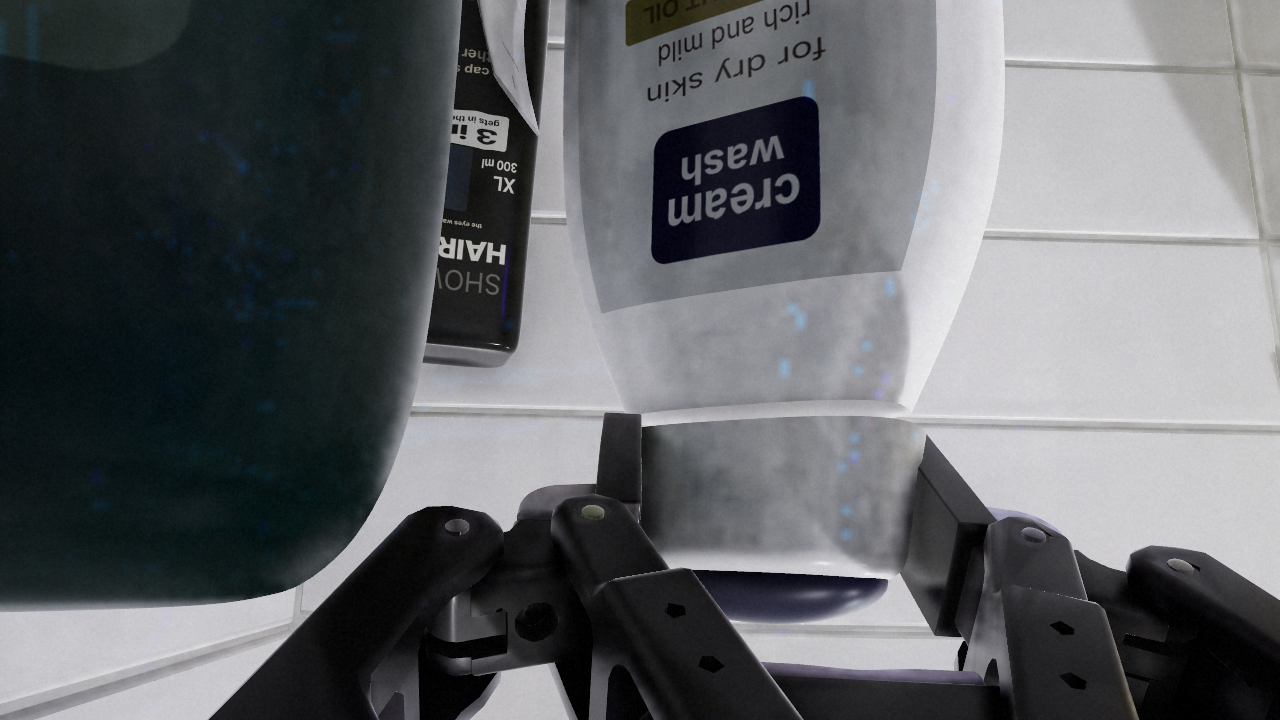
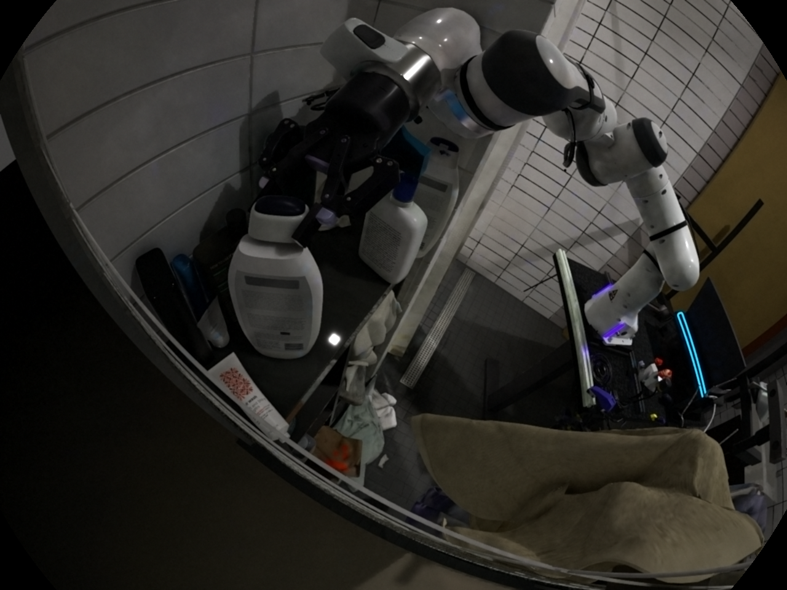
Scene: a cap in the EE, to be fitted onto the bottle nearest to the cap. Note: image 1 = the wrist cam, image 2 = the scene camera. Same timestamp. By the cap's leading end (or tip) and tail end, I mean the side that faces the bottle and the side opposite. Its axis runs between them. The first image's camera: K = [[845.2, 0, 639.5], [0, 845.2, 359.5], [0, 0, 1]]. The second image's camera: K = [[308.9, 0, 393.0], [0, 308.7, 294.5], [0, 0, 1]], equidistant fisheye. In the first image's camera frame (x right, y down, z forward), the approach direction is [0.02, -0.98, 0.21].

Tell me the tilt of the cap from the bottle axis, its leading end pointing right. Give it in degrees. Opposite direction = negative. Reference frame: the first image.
1.3
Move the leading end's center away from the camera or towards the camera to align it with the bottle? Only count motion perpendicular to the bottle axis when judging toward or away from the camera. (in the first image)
Away
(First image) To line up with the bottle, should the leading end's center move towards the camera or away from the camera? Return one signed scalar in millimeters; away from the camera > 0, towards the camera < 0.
14.8
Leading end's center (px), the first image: (763, 435)
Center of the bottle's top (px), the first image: (762, 416)
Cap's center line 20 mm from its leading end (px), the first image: (762, 541)
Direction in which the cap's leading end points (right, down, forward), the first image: [0.05, -0.97, 0.26]
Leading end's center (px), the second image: (280, 230)
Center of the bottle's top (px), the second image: (271, 244)
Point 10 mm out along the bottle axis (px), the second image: (270, 236)
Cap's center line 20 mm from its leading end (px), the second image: (279, 212)
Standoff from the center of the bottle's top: 5.9 mm
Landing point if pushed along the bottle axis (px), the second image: (280, 234)
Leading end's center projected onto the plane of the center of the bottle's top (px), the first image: (763, 405)
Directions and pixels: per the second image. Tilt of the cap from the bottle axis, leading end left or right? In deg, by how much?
0.7° left
